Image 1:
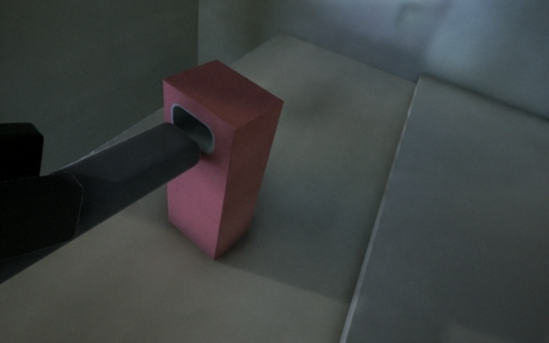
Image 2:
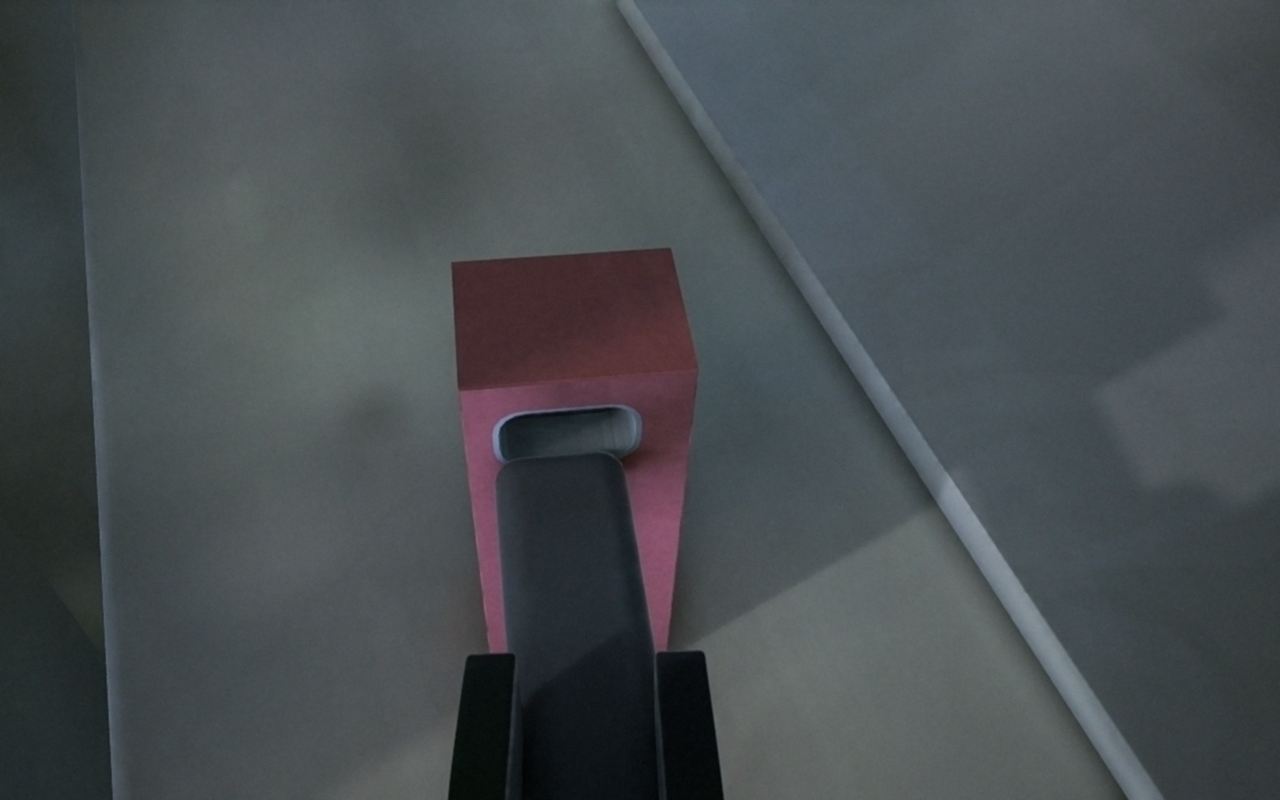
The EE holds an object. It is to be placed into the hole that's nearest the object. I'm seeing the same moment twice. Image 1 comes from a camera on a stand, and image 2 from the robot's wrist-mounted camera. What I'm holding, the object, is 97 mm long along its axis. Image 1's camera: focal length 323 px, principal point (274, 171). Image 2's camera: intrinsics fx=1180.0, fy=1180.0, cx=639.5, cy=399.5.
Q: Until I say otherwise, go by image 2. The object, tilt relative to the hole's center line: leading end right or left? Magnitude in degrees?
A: 0 degrees

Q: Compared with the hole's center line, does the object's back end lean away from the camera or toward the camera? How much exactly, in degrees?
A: 1 degree toward

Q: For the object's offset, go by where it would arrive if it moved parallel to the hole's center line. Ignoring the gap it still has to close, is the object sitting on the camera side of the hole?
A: No

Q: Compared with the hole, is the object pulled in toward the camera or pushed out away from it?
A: Pushed out

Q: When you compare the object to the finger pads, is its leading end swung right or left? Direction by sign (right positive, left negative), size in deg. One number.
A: -6

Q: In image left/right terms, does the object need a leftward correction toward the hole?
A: No

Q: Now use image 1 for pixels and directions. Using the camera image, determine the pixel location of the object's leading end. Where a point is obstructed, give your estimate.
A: (186, 140)

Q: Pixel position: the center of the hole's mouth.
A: (192, 129)

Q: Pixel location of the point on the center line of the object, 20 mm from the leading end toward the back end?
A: (148, 160)

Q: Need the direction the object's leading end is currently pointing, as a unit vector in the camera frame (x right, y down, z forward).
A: [0.60, -0.47, 0.65]

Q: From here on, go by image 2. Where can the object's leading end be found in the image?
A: (558, 467)

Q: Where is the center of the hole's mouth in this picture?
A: (567, 436)

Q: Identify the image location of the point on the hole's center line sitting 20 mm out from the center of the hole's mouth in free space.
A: (579, 527)

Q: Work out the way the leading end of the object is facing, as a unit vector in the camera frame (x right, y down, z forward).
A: [-0.14, -0.75, 0.65]

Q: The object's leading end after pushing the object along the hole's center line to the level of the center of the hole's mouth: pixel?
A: (557, 461)

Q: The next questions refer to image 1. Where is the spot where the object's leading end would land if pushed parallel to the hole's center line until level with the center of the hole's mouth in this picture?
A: (188, 139)

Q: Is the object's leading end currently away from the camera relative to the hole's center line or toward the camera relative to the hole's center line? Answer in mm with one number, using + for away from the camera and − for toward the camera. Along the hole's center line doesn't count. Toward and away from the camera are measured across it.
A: 6.7

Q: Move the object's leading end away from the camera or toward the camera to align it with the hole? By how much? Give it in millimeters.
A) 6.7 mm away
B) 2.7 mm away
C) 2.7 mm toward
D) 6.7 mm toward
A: D
